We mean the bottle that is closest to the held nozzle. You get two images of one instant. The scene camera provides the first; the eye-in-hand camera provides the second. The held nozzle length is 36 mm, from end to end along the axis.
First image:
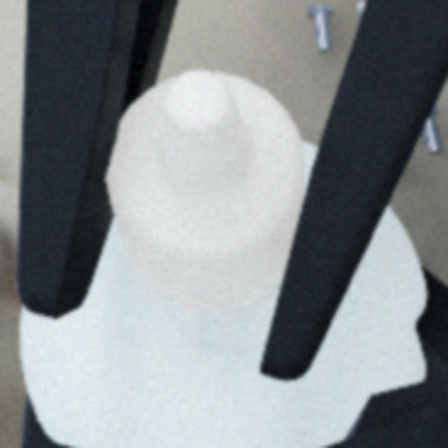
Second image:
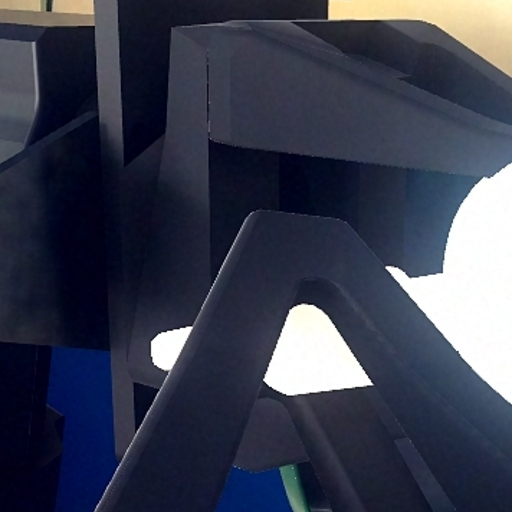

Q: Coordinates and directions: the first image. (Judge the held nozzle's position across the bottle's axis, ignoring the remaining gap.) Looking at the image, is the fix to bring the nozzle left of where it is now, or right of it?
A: The fix is to bring it right.
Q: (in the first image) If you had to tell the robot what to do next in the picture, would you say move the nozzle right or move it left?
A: I'd say move it right.
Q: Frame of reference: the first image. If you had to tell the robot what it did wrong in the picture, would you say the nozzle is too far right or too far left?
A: I'd say it's too far left.
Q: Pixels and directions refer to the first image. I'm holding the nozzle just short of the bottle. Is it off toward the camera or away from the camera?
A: It's off away from the camera.
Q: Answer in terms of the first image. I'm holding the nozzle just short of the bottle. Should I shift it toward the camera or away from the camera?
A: I should shift it toward the camera.
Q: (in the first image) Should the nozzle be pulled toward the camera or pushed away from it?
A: pulled
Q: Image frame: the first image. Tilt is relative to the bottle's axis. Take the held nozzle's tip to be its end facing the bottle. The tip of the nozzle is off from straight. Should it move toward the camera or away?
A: toward
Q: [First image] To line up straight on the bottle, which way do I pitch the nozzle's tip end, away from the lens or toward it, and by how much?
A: Toward the lens, 6°
